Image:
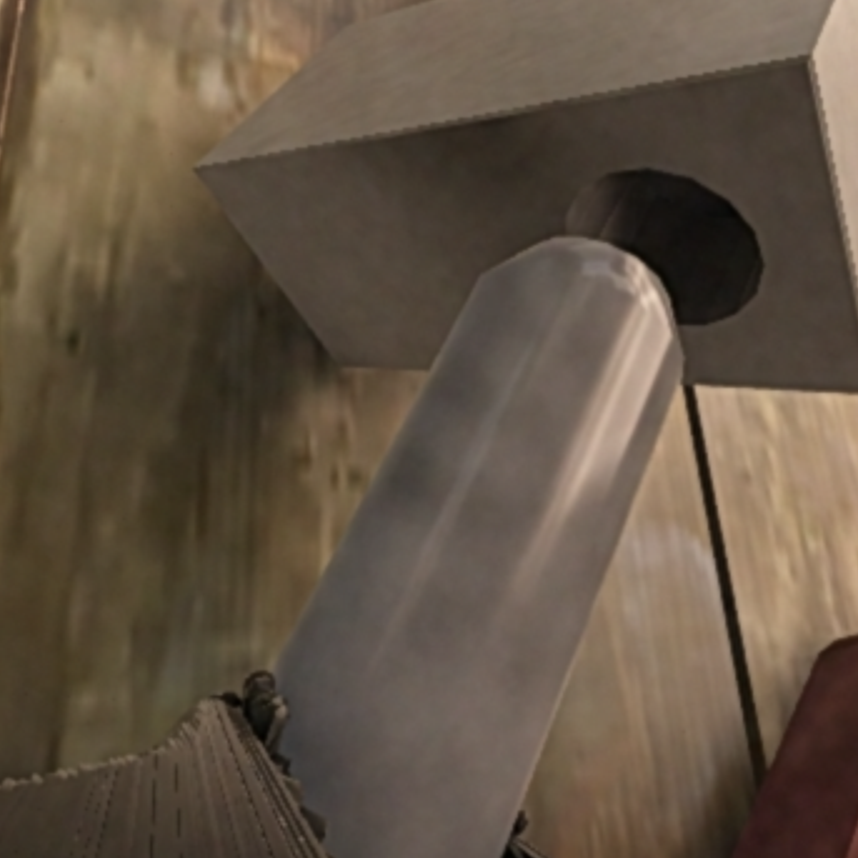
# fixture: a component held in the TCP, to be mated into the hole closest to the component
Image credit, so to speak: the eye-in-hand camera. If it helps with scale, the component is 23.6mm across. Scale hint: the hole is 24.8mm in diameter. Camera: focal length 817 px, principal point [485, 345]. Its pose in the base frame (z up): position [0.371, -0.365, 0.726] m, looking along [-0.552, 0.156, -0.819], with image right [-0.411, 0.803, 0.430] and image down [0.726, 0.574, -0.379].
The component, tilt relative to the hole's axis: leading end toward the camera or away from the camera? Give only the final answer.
Toward
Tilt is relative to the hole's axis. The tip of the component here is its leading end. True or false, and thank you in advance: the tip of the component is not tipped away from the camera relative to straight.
True
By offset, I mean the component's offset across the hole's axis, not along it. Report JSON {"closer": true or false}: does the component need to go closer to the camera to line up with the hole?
{"closer": false}
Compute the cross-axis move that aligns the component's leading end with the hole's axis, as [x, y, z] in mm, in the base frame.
[0.2, 6.2, -3.7]
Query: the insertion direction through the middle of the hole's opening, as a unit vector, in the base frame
[-1.00, 0.03, 0.00]
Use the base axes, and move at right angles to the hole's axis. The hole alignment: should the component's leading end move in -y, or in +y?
+y
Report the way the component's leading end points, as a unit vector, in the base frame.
[-0.99, -0.08, 0.15]
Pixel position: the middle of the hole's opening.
[659, 253]
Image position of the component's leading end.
[600, 277]
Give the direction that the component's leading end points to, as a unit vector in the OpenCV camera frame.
[0.41, -0.82, 0.41]
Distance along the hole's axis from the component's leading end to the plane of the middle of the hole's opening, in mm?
13 mm
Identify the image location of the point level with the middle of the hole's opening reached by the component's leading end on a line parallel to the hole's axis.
[638, 206]
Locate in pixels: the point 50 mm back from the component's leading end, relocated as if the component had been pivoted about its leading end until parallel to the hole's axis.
[366, 711]
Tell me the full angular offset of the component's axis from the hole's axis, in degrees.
11°
